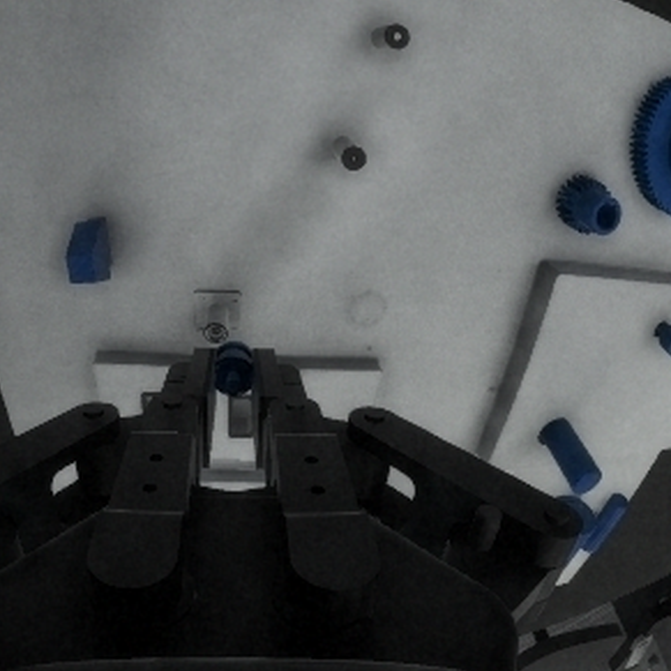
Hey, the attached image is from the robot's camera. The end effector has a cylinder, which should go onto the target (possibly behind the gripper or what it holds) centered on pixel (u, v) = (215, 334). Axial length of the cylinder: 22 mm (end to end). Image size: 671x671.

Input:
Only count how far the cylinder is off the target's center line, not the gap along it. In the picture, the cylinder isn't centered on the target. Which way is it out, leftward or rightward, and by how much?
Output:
Rightward, 7 mm
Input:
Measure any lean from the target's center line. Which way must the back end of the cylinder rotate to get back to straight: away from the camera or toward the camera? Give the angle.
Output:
Away from the camera, 14.6°
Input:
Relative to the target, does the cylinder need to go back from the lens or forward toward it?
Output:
Forward toward the lens, 3 mm.
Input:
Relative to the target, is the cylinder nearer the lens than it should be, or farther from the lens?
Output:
Farther
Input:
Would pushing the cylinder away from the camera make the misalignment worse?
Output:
Yes
